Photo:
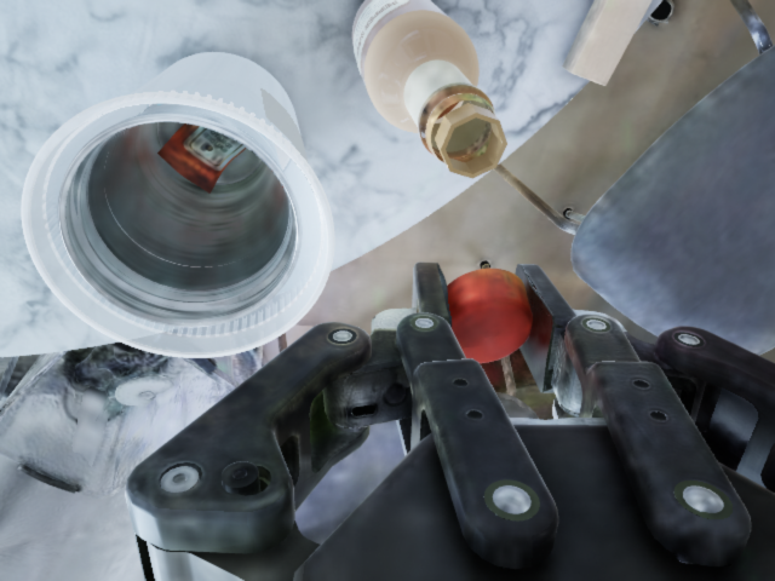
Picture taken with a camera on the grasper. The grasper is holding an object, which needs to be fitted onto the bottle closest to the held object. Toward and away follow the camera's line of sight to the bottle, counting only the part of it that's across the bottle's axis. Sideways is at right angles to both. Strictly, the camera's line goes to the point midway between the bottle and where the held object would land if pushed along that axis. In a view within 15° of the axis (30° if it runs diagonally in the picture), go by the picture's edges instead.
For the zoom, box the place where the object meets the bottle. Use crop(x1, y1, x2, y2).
crop(300, 70, 680, 450)
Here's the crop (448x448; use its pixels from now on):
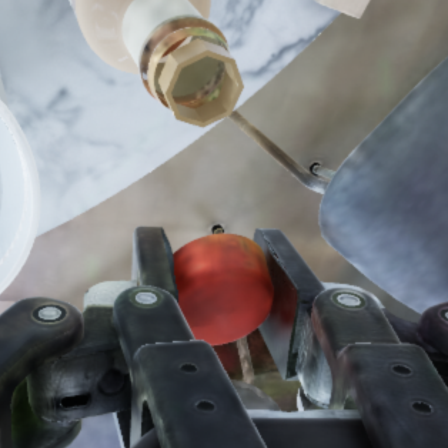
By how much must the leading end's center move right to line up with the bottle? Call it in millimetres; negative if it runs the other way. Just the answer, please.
+20.8
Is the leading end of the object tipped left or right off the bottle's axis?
Right
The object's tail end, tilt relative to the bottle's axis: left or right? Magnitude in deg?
Left, 6.3 deg
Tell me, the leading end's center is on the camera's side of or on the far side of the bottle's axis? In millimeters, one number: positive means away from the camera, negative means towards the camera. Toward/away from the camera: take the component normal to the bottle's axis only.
+24.3
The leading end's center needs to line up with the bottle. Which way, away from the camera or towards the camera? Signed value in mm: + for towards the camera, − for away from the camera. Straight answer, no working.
+24.3
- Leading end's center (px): [212, 273]
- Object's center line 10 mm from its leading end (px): [220, 300]
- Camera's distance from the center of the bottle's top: 18.4 cm
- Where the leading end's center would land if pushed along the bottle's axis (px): [177, 195]
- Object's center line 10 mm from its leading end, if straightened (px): [224, 298]
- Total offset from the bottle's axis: 32.0 mm
